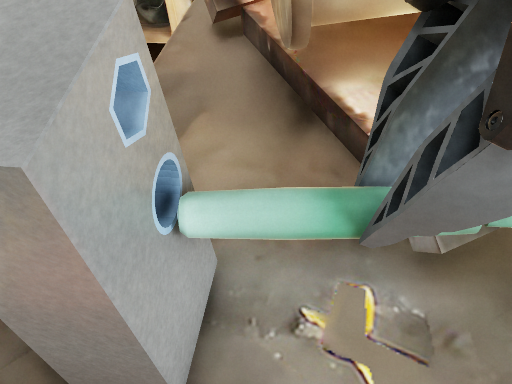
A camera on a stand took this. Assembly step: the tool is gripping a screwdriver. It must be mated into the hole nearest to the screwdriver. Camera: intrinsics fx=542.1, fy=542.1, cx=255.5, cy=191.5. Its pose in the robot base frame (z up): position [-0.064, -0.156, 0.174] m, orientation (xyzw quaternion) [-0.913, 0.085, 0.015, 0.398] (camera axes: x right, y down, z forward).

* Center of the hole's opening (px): (168, 193)
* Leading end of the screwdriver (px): (176, 214)
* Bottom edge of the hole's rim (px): (165, 228)
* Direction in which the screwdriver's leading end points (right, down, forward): [-1.00, 0.00, -0.04]
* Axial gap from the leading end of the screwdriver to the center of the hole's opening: 1 mm
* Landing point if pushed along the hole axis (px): (174, 214)
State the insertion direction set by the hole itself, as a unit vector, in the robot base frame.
[-0.94, 0.33, 0.00]
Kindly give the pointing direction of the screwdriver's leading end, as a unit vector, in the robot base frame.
[-0.99, 0.11, 0.12]
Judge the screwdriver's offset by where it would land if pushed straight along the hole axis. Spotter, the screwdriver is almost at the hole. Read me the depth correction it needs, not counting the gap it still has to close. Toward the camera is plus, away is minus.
+6 mm
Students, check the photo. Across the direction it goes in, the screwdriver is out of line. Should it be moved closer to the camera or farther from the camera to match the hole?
Closer
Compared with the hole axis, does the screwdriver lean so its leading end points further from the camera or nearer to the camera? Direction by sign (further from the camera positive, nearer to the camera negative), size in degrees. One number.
-14
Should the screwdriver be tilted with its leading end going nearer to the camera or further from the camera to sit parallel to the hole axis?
Further
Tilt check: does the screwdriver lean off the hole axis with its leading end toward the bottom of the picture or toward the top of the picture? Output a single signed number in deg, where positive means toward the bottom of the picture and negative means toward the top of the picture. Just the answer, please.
+4
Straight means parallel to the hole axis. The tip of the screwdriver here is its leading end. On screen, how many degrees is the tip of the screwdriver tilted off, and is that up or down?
4°, down
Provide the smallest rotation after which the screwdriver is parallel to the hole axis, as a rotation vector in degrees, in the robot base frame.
[-2, -7, -13]
